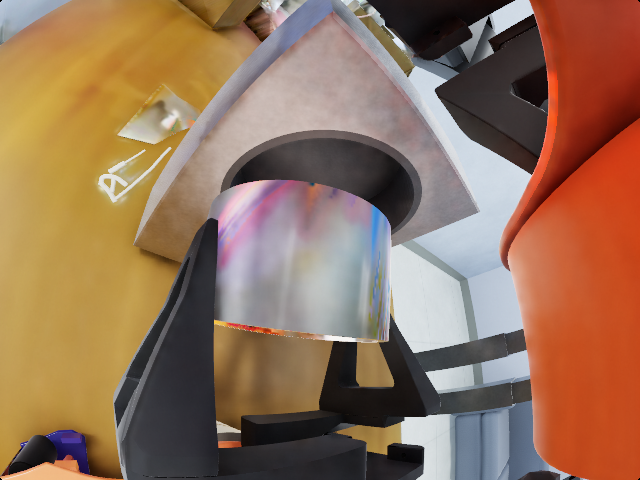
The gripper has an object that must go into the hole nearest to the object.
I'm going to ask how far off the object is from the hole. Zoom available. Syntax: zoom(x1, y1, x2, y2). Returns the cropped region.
zoom(110, 90, 500, 480)
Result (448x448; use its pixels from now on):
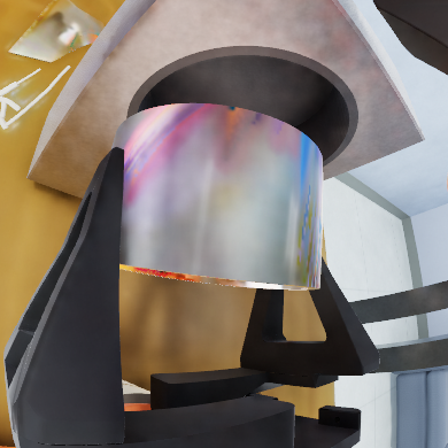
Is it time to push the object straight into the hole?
Not yet. Tilt the object's back end 6 deg to the right and 7 deg nearer to the camera, pivoting on its leading end. Shift the object 10.4 mm to the right and 7.4 mm nearer to the camera. Then guide it straight in.
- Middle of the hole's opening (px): [243, 137]
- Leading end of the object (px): [217, 162]
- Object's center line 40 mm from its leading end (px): [204, 261]
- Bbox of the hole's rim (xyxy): [135, 55, 349, 184]
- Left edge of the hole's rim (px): [138, 138]
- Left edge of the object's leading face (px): [120, 153]
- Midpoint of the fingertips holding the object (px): [215, 191]
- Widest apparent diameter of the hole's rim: 214 px
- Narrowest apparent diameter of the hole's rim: 129 px
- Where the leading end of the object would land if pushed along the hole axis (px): [217, 147]
